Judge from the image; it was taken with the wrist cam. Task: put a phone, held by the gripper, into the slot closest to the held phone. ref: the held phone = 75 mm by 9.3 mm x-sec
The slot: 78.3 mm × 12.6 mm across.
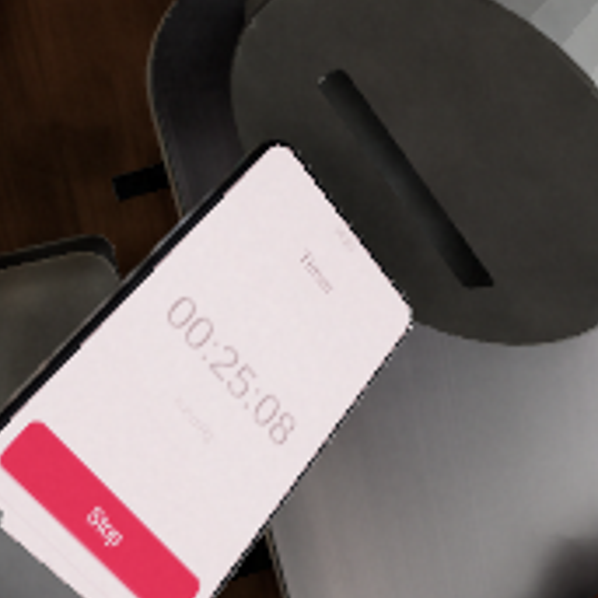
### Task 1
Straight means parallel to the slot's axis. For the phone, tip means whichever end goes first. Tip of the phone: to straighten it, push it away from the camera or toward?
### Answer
Toward
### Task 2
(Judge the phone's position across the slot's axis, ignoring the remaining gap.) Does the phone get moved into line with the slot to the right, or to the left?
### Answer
right
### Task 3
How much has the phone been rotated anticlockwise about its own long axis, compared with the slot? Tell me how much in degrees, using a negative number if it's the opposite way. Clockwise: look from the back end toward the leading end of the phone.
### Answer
0
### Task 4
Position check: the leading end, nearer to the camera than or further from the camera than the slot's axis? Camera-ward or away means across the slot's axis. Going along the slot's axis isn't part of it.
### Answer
Further
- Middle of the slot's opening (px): (408, 186)
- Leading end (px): (345, 228)
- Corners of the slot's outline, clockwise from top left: (314, 81), (342, 66), (497, 285), (464, 289)
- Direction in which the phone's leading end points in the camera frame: [0.61, -0.69, 0.38]
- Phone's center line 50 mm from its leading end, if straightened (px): (245, 343)
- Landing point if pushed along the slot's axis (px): (364, 206)
